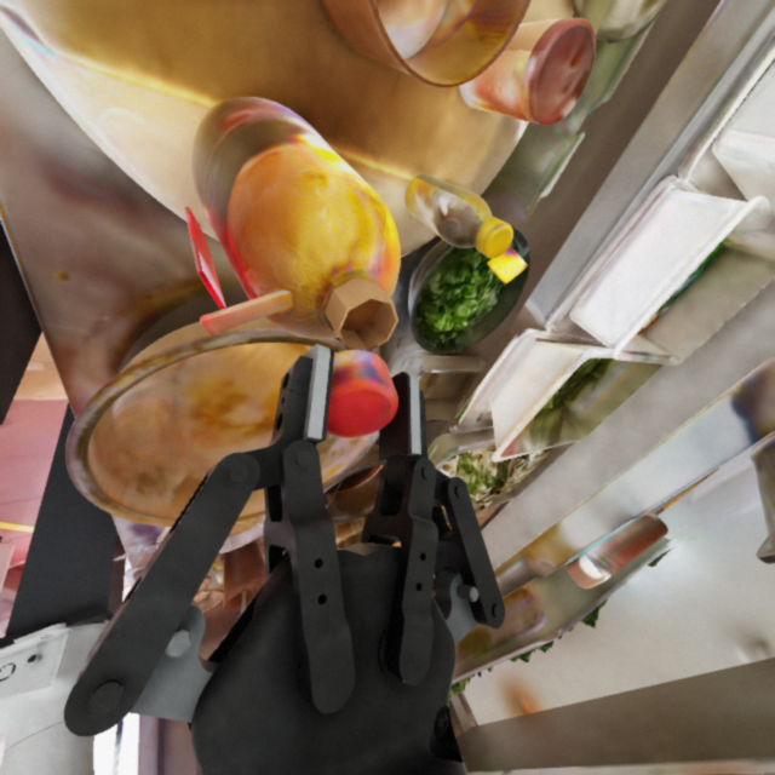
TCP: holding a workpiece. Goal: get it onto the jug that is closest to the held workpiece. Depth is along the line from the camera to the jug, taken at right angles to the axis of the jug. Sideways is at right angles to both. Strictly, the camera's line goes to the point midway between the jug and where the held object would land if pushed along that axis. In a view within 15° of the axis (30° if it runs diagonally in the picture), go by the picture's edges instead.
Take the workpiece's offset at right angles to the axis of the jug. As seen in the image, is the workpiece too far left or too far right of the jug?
Too far left
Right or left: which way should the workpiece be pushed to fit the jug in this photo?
It should be pushed to the right.
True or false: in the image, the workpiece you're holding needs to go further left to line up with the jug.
False
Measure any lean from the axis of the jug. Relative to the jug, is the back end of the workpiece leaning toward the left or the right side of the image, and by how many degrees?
Toward the left side, 10.1 degrees
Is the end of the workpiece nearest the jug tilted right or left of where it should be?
right
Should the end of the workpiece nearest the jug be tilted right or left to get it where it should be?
left
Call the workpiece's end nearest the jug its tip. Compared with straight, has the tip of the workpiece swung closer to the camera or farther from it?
farther
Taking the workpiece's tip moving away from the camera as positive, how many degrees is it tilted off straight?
6.2°
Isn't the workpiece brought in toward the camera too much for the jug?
No
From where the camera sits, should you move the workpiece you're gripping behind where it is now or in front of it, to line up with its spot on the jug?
In front
